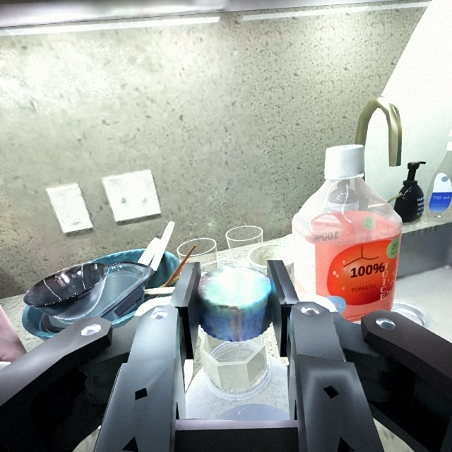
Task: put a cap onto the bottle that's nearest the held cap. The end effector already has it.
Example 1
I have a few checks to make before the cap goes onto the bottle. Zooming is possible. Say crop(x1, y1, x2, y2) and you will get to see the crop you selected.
crop(150, 260, 290, 400)
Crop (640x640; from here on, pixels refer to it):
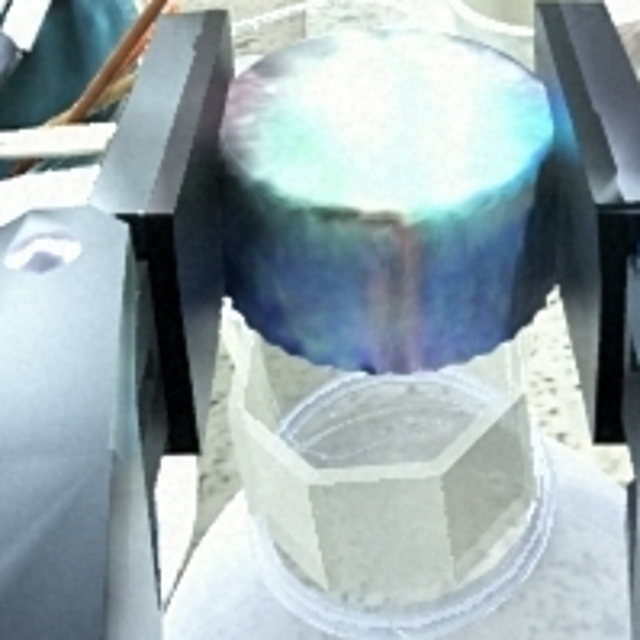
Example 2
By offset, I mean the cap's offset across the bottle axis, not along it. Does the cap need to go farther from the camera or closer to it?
Closer to the camera, by 10 mm.
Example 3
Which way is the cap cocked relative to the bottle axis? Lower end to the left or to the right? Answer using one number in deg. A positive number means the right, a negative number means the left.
-6
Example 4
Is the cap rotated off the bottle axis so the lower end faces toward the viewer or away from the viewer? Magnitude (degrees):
toward, 1 deg
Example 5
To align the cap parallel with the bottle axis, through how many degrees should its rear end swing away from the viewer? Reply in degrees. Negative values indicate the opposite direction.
-1
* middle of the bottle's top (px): [376, 354]
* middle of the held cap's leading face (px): [387, 248]
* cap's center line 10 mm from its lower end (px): [385, 161]
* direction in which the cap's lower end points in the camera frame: [0.03, 0.95, 0.32]
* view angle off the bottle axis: 46 deg
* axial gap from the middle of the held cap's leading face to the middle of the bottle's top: 3 mm
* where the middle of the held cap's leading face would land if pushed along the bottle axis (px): [391, 275]
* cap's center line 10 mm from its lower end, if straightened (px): [374, 163]
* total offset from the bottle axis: 10 mm
